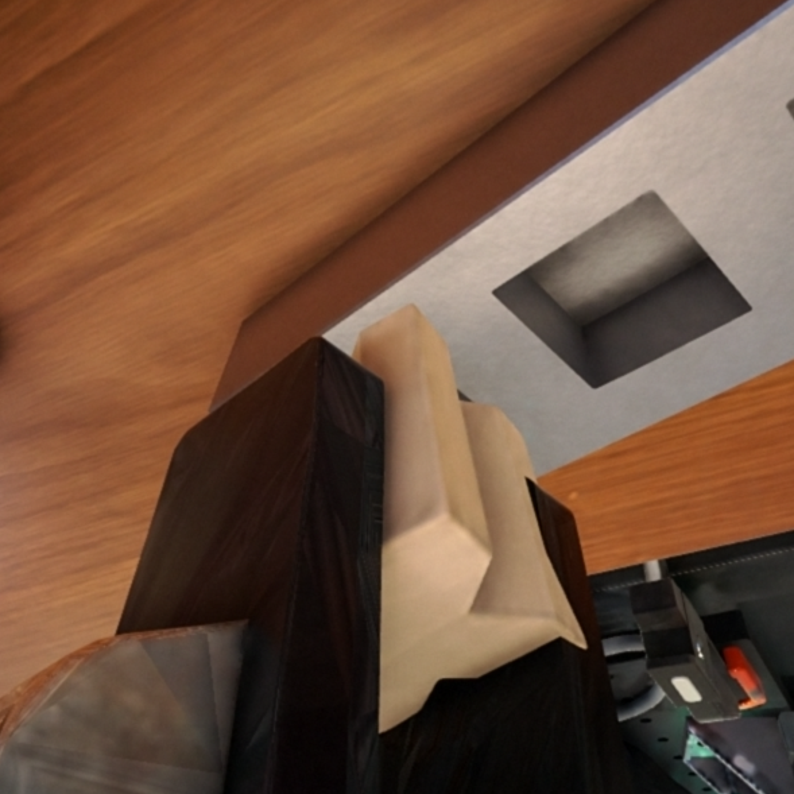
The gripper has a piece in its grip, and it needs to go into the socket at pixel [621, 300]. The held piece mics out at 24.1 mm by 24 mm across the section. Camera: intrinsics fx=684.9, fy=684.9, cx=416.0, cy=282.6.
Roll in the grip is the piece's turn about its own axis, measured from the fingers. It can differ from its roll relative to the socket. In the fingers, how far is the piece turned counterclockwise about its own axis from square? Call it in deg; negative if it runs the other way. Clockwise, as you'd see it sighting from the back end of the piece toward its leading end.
-11.5
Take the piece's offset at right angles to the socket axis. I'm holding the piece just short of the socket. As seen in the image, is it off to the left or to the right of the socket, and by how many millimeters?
To the left, 30.7 mm
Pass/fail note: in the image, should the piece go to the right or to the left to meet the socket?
To the right
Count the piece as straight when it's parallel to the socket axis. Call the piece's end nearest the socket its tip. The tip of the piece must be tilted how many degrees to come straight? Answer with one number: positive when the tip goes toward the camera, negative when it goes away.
+2.8°
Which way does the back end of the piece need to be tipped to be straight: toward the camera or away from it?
The back end needs to be tipped away from the camera.
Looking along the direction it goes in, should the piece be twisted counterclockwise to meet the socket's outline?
Yes.
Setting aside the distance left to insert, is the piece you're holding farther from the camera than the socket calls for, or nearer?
Nearer
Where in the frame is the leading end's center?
(380, 421)
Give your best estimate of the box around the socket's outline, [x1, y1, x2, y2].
[489, 186, 753, 390]
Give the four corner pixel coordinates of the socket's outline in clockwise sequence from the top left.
(489, 291), (654, 186), (753, 309), (594, 390)
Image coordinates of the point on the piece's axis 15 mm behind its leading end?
(388, 540)
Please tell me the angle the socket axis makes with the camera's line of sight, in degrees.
41.4
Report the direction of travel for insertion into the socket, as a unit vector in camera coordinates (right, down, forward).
[0.06, -0.62, 0.78]
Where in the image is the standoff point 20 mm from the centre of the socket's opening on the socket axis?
(651, 408)
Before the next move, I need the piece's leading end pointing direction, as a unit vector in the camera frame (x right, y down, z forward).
[-0.10, -0.56, 0.82]
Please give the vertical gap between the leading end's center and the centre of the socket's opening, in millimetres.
26.6
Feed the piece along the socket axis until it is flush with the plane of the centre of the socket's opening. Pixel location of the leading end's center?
(398, 274)
